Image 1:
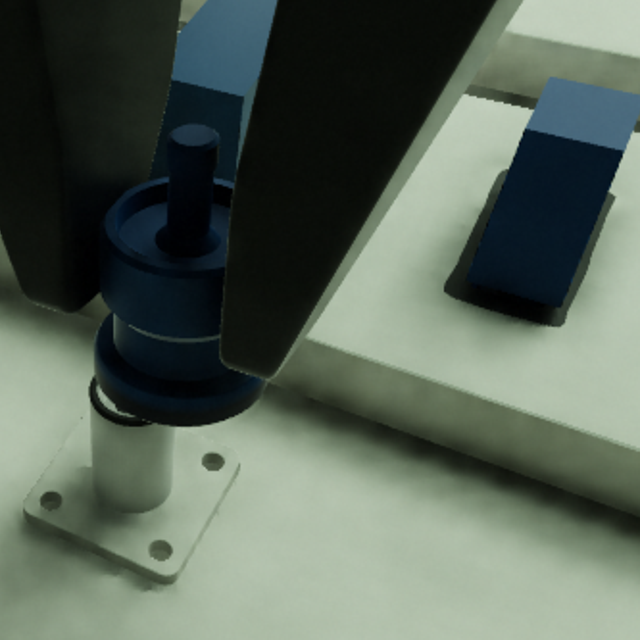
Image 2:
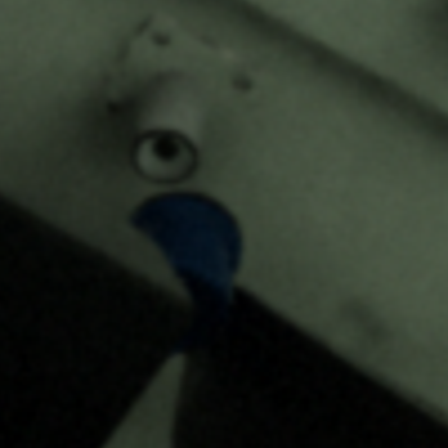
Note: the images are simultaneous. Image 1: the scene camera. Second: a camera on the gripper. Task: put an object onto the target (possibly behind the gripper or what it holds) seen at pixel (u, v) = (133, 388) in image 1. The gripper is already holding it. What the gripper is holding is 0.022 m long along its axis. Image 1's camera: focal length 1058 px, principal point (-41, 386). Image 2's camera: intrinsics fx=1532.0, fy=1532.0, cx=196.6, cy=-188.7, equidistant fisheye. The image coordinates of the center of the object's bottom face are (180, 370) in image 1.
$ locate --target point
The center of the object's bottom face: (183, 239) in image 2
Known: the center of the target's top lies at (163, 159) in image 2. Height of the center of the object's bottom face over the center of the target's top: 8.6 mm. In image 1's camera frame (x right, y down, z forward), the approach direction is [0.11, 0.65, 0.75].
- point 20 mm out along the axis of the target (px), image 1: (137, 223)
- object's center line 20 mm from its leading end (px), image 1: (192, 161)
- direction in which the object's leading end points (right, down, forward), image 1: [0.10, 0.73, 0.67]
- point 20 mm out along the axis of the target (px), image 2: (142, 260)
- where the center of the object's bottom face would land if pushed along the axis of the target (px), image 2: (190, 197)
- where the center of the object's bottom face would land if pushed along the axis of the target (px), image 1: (175, 433)

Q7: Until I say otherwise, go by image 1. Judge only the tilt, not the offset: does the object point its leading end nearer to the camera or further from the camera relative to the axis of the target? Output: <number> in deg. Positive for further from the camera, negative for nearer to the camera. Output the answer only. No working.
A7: -6

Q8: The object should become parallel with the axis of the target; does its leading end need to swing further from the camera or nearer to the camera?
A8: further

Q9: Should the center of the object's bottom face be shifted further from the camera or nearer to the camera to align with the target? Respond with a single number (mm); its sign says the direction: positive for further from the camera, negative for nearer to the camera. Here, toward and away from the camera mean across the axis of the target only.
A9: 5.2

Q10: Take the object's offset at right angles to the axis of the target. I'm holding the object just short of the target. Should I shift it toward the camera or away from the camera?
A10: I should shift it away from the camera.

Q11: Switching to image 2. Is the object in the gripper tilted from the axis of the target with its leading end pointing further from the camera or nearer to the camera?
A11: further

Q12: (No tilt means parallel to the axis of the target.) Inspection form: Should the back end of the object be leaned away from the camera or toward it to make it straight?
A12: The back end should be leaned 6° away from the camera.
